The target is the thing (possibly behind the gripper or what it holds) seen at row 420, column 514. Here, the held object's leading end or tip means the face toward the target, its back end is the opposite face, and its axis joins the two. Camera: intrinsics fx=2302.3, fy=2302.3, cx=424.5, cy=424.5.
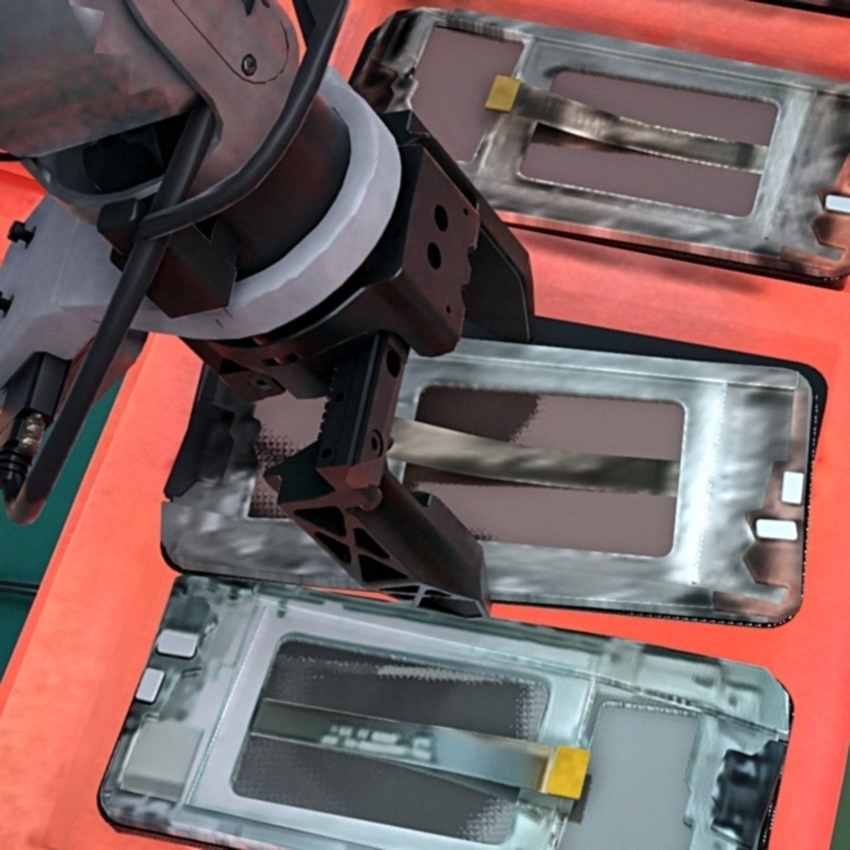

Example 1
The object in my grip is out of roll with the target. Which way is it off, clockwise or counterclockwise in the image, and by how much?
Counterclockwise, by 6°.
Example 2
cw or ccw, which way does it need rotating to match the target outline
cw
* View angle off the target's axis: 36°
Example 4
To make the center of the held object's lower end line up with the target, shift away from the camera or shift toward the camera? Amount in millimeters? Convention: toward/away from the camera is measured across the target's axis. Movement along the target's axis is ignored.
Away, 33 mm
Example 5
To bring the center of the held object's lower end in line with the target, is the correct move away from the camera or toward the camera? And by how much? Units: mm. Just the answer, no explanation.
Away, 33 mm
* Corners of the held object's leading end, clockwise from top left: [213, 326], [821, 375], [799, 636], [152, 572]
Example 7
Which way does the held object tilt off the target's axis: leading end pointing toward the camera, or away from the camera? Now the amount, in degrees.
Away, 4°
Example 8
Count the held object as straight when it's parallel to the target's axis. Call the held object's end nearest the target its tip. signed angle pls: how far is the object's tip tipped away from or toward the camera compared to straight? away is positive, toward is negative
+4°
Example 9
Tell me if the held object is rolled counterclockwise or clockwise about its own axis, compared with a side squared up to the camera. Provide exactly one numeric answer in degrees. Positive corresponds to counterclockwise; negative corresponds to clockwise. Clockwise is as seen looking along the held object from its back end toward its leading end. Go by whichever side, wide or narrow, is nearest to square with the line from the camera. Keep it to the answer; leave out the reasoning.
-15
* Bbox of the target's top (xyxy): [189, 267, 835, 593]
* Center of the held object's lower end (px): [490, 472]
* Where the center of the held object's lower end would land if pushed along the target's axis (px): [493, 525]
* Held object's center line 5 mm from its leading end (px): [489, 462]
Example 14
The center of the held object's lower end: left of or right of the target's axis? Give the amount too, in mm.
Left, 7 mm
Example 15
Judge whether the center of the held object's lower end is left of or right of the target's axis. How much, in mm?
Left, 7 mm
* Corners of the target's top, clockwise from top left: [273, 267], [835, 366], [786, 593], [189, 476]
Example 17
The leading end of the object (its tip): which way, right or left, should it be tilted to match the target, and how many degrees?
Left, 2°
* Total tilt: 5°
